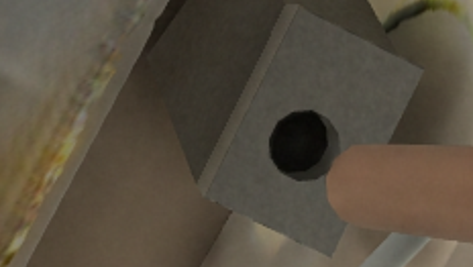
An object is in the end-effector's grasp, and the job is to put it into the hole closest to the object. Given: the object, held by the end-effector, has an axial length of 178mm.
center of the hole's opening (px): [304, 145]
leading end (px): [366, 185]
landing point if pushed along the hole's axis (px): [296, 140]

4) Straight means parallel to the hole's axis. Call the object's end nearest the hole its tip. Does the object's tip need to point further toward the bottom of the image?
No

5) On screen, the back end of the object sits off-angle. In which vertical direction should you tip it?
Down

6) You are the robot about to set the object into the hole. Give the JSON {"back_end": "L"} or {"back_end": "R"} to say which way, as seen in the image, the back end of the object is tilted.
{"back_end": "R"}

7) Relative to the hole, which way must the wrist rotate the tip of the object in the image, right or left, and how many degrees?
Right, 10 degrees
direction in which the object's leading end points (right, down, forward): [-0.36, -0.01, 0.93]

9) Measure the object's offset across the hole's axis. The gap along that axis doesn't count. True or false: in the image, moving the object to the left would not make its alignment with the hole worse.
False
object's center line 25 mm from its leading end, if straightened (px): [396, 204]

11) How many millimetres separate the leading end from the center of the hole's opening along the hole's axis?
Unclear from nearly end-on: probably 68 to 104 mm. A look from the side would settle it.
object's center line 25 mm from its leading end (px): [437, 191]
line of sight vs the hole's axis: 6°
